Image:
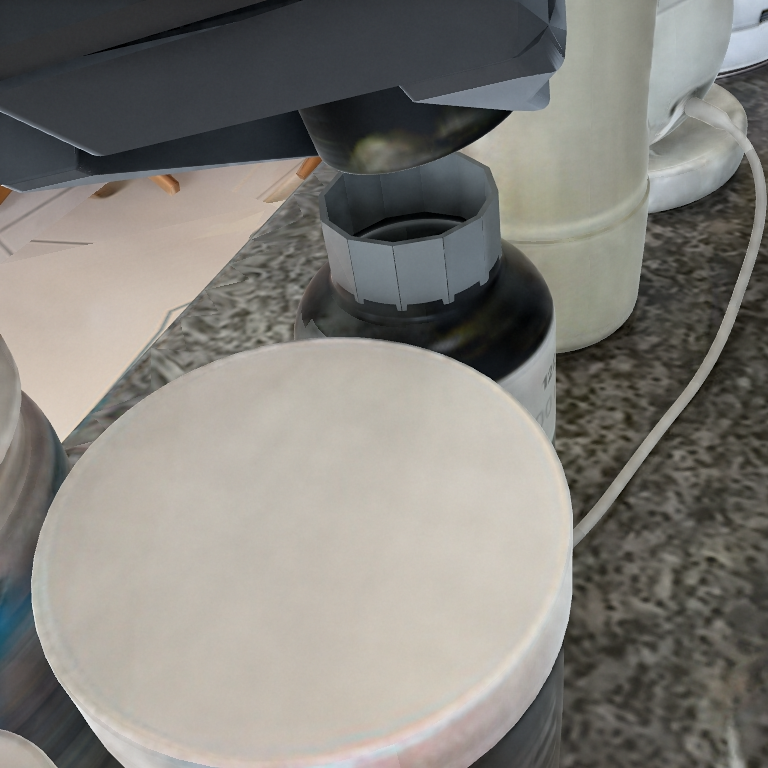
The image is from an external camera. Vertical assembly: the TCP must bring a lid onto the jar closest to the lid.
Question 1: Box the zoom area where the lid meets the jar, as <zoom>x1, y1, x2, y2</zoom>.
<zoom>190, 0, 650, 460</zoom>
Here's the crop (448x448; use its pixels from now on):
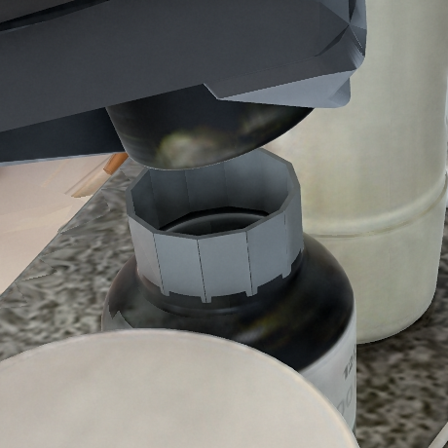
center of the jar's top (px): (210, 188)
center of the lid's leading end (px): (226, 109)
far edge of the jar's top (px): (206, 145)
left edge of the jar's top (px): (123, 199)
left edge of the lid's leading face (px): (124, 146)
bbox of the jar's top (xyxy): [125, 144, 298, 239]
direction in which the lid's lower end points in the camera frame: [0.35, 0.70, 0.62]
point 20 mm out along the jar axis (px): (200, 108)
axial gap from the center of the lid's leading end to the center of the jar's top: 20.0 mm
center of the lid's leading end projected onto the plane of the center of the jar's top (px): (234, 190)
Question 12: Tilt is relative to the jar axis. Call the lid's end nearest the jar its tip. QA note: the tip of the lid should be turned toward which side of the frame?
Left
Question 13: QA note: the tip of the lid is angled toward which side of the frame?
Right
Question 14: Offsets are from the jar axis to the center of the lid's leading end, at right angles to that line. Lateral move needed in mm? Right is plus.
-5.4 mm
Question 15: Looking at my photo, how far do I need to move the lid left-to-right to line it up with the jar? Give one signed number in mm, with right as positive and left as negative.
-5.4 mm
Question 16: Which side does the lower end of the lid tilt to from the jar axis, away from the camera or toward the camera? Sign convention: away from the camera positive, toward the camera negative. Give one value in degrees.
-1.5
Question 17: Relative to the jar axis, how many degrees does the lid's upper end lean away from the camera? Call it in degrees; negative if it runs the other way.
1.5
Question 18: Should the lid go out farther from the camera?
Yes
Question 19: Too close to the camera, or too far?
Too close.
